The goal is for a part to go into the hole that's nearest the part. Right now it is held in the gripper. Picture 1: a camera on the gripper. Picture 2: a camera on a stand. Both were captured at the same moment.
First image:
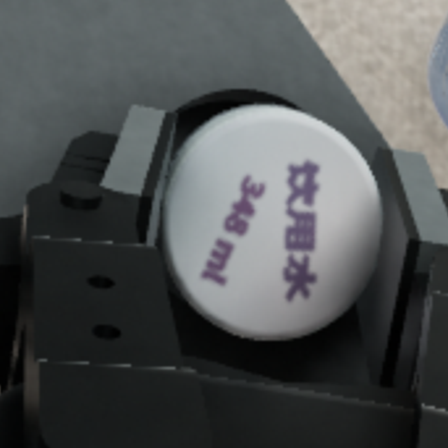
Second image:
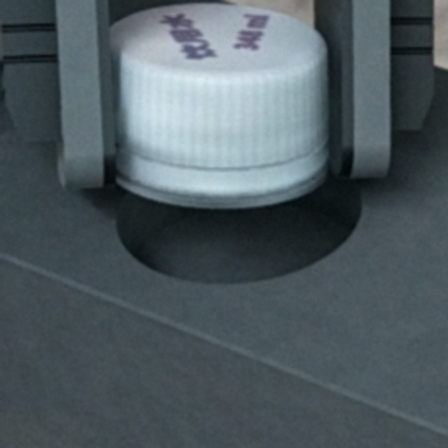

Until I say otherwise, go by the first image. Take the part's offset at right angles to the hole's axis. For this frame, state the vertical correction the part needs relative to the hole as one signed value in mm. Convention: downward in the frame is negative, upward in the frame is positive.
+2 mm
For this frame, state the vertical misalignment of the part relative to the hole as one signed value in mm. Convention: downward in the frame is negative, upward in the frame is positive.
-2 mm
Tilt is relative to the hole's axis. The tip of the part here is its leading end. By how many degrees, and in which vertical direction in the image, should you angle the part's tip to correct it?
9° down
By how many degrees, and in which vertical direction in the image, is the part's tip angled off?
9° up
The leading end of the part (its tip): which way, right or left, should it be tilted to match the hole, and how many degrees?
Left, 9°
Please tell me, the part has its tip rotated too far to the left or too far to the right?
Too far to the right.
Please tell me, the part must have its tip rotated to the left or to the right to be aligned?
To the left.
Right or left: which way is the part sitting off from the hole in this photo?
right
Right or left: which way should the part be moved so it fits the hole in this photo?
left
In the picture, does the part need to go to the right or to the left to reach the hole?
It needs to go to the left.
